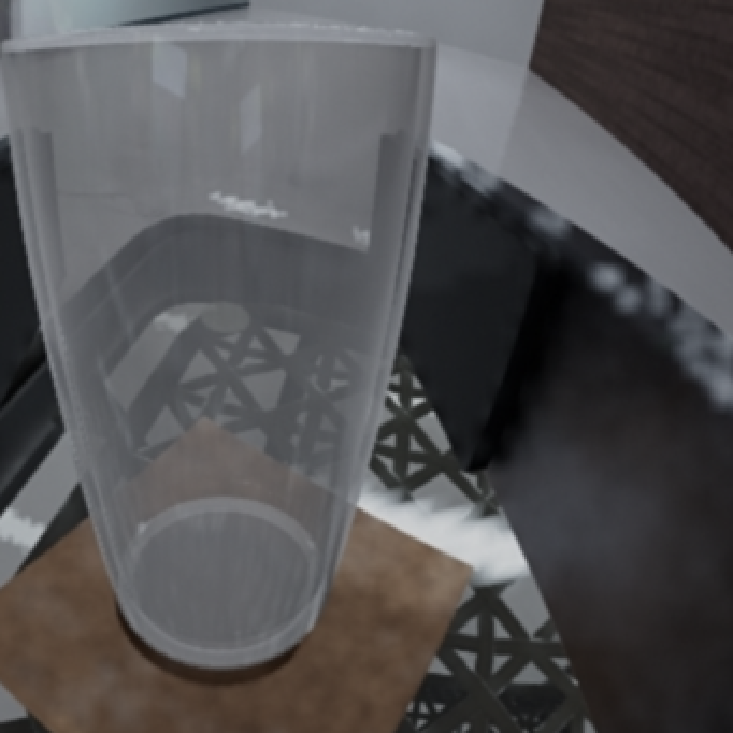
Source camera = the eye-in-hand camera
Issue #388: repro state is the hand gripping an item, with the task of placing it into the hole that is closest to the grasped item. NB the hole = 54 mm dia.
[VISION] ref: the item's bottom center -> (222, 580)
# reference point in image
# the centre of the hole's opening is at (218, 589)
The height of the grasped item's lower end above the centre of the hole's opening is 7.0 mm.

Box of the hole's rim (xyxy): [113, 505, 319, 685]
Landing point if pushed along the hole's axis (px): (219, 589)

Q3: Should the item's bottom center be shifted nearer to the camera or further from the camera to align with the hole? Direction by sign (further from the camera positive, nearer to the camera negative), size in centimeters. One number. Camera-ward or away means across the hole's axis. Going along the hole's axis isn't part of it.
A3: 0.01
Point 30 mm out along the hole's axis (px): (232, 540)
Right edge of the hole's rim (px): (318, 611)

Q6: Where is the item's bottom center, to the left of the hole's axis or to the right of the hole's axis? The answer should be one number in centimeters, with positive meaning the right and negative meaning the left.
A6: 0.03
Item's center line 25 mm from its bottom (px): (222, 522)

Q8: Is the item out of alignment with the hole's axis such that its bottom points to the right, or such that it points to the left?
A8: Right
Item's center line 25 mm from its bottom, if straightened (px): (235, 536)

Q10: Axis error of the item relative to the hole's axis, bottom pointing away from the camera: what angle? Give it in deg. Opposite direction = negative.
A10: -7

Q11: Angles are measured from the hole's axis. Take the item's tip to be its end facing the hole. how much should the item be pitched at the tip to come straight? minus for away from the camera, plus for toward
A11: -7°
